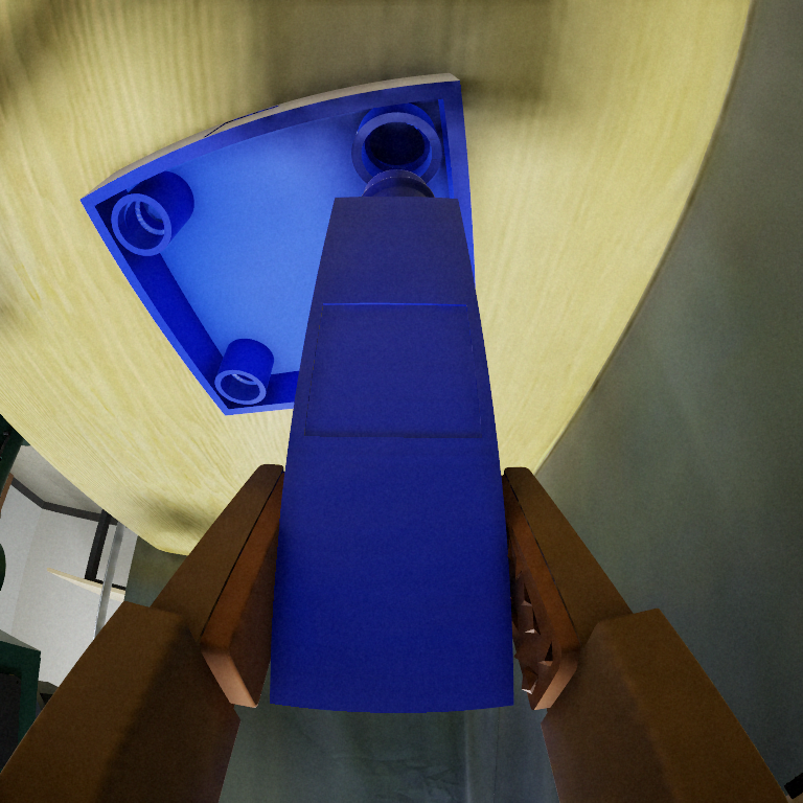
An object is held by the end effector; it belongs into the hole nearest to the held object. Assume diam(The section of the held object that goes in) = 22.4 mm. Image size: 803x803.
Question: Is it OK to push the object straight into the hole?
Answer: No. Tilt the object's rear end 8° toward the camera, pivoting on its leading end. Shift the object 7.0 mm toward the camera. Then guide it straight in.
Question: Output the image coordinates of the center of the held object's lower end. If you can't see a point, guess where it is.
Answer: (396, 196)
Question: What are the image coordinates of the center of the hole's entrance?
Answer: (396, 154)
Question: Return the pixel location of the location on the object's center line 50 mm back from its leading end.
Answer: (394, 312)
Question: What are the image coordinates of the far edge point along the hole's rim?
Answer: (396, 185)
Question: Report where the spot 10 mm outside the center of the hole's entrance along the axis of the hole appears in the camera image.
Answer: (396, 162)
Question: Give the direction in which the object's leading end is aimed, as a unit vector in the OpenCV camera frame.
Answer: [0.00, -0.87, 0.50]
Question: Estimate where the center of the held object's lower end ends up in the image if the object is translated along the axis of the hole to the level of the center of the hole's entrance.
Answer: (396, 172)
